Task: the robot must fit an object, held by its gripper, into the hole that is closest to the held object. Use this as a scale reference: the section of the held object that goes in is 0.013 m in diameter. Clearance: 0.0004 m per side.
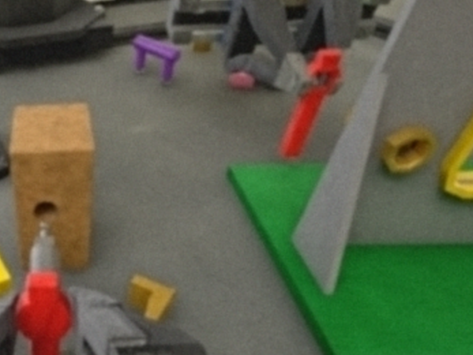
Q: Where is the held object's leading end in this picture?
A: [45, 229]
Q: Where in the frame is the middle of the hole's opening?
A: [46, 211]
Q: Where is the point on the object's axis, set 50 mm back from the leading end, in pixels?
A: [44, 284]
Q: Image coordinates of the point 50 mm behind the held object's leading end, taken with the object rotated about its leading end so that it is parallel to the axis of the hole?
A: [44, 304]
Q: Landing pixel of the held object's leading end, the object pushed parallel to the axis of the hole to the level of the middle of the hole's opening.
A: [45, 208]
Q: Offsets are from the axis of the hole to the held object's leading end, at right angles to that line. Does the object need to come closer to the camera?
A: No.
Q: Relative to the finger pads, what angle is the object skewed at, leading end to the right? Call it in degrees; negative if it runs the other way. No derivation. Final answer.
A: +1
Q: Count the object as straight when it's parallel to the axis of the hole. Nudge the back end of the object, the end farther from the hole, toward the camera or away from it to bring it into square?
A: Away from it
